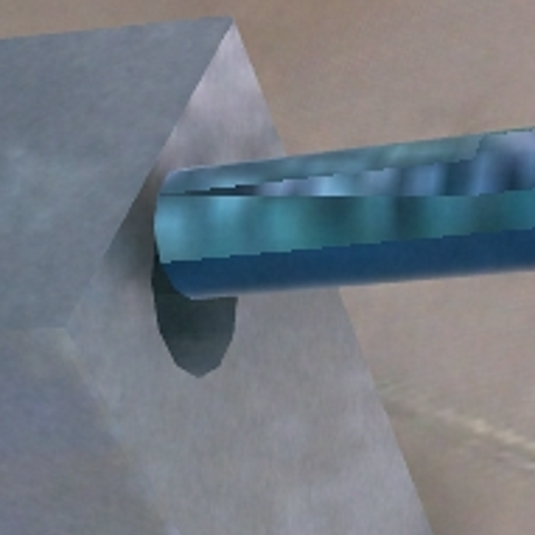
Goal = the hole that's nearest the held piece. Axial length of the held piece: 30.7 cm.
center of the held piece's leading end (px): (188,233)
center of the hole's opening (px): (197,286)
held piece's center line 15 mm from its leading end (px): (363,216)
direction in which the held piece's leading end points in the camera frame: [-0.94, 0.06, 0.33]
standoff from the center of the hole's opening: 3.0 mm
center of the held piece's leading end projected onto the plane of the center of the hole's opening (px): (154,235)
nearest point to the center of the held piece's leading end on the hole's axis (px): (229,285)

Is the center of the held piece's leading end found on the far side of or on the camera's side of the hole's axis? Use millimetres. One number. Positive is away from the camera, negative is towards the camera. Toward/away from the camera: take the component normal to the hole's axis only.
-6.7

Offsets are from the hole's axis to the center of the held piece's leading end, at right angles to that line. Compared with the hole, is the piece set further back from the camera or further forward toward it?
Further forward
